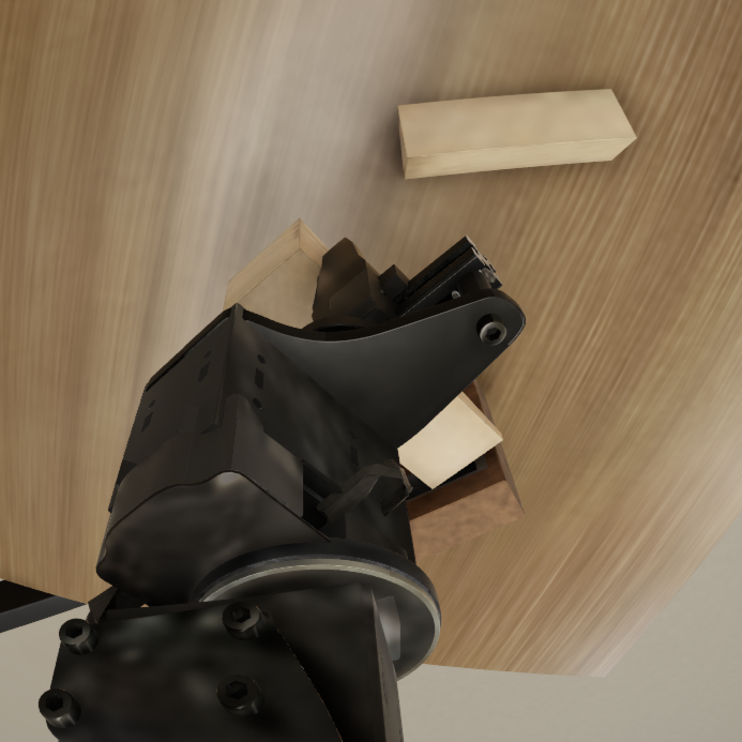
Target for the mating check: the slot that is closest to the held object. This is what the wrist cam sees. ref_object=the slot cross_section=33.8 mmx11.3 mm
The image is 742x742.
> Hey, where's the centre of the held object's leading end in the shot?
(467, 462)
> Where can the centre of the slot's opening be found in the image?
(428, 479)
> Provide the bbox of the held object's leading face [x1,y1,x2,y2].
[432, 434, 505, 490]
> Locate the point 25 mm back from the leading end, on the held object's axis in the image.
(418, 416)
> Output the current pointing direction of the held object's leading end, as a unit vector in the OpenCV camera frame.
[0.66, 0.65, 0.37]
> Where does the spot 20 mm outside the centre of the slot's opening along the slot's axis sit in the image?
(402, 438)
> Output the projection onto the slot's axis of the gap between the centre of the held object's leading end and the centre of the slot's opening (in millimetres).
7.1
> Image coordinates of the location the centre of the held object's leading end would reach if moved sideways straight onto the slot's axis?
(419, 465)
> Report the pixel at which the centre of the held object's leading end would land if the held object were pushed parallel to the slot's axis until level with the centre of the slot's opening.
(476, 477)
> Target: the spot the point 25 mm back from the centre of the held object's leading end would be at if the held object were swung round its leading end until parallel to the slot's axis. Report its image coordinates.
(435, 407)
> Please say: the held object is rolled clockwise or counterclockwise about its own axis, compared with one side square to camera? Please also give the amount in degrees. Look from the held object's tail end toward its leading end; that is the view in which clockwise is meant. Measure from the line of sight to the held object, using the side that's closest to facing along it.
20.7 deg clockwise
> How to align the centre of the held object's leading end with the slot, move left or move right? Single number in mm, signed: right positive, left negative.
-13.6
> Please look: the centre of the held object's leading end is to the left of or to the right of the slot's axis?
right
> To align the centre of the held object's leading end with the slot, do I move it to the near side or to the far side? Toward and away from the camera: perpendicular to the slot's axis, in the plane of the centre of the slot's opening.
far side
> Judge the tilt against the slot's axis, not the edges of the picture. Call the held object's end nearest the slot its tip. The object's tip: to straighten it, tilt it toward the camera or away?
Away, by 4.1°.
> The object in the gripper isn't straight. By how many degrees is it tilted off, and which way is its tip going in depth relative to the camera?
4.1°, tip toward the camera
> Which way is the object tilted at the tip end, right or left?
Right
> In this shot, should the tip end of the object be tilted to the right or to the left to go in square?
It should be tilted to the left.
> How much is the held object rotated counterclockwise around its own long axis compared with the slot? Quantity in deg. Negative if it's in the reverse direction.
-0.6
